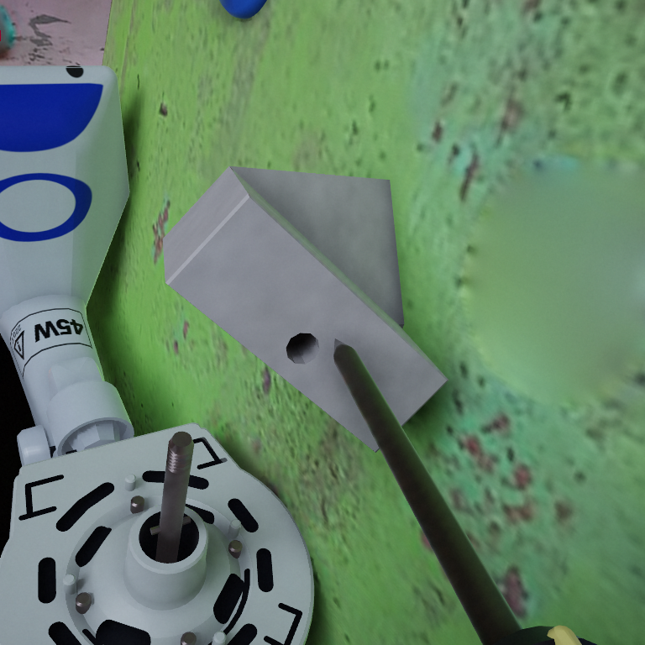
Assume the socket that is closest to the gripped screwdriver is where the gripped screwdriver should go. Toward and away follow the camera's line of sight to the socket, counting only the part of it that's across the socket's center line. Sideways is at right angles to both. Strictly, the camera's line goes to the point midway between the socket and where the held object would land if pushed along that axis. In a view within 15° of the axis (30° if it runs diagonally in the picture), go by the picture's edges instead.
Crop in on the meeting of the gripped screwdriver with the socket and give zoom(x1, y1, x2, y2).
zoom(270, 260, 420, 410)
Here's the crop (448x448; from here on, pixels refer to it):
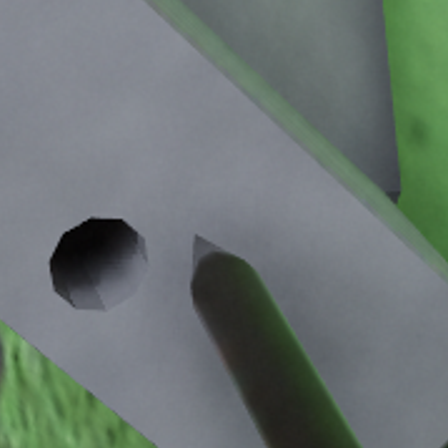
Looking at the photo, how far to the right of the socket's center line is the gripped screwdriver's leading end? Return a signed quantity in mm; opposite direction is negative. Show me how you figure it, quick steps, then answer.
Leading end at [194, 233], socket at [99, 264]
Gap along the axis ≈ 4.7 mm
Pushed straight in, it lands at [181, 214]
Its miss has a component of 96.7 px right
Scale that way ≈ 11.5 px/mm
Offset = 96.7 / 11.5 = 8.4 mm
Final answer: 8.4
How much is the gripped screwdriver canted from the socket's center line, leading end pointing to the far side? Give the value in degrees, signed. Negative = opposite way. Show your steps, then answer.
If it were straight, the gripped screwdriver would be seen about 26° from end-on
It's seen about 31° from end-on
Its back end leans 31 - 26 = 5° to the far side, so its leading end points to the near side
Final answer: -5
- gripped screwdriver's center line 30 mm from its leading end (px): [299, 422]
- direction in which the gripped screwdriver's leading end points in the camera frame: [-0.24, -0.44, 0.87]
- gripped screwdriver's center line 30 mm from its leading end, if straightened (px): [293, 389]
